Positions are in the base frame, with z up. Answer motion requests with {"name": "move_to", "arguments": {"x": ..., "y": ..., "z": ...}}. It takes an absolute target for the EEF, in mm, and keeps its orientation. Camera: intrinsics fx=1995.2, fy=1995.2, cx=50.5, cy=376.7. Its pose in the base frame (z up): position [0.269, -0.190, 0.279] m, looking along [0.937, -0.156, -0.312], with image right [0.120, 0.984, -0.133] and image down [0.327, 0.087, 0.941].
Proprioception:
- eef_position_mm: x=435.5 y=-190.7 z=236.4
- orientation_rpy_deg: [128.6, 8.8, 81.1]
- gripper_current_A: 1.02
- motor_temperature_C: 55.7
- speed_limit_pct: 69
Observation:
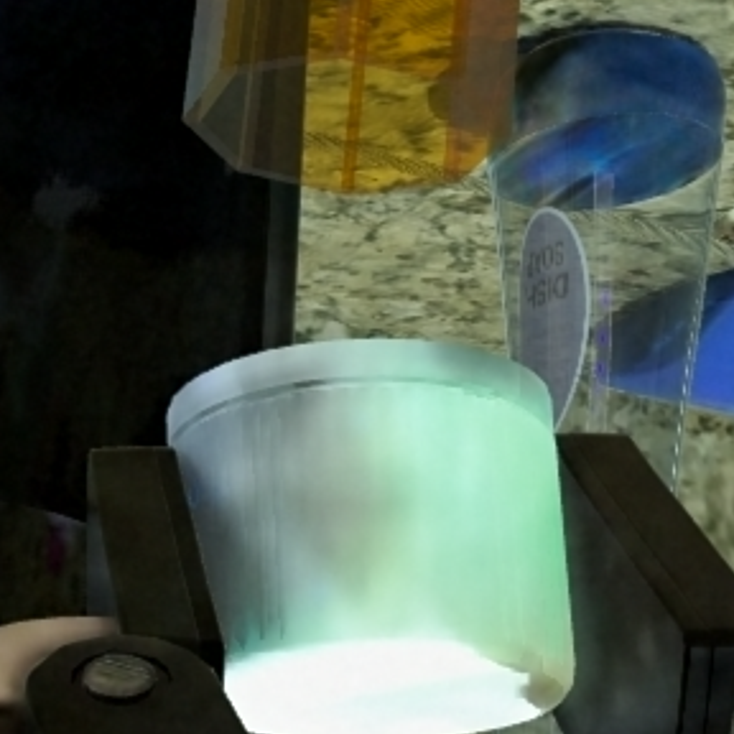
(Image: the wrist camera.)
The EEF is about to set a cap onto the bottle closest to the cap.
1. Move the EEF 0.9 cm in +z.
{"name": "move_to", "arguments": {"x": 435.5, "y": -190.7, "z": 245.4}}
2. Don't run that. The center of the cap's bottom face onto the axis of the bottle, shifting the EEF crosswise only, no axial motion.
{"name": "move_to", "arguments": {"x": 426.0, "y": -193.7, "z": 236.4}}
